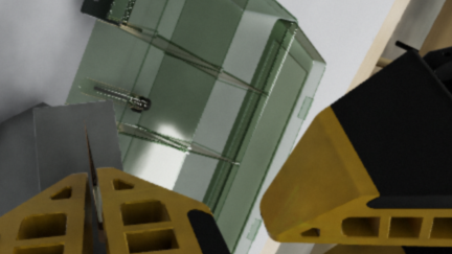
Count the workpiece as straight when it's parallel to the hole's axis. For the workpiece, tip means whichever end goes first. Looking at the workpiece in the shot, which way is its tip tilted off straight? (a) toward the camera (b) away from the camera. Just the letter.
b

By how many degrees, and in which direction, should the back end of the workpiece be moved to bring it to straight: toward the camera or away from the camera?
14°, away from the camera
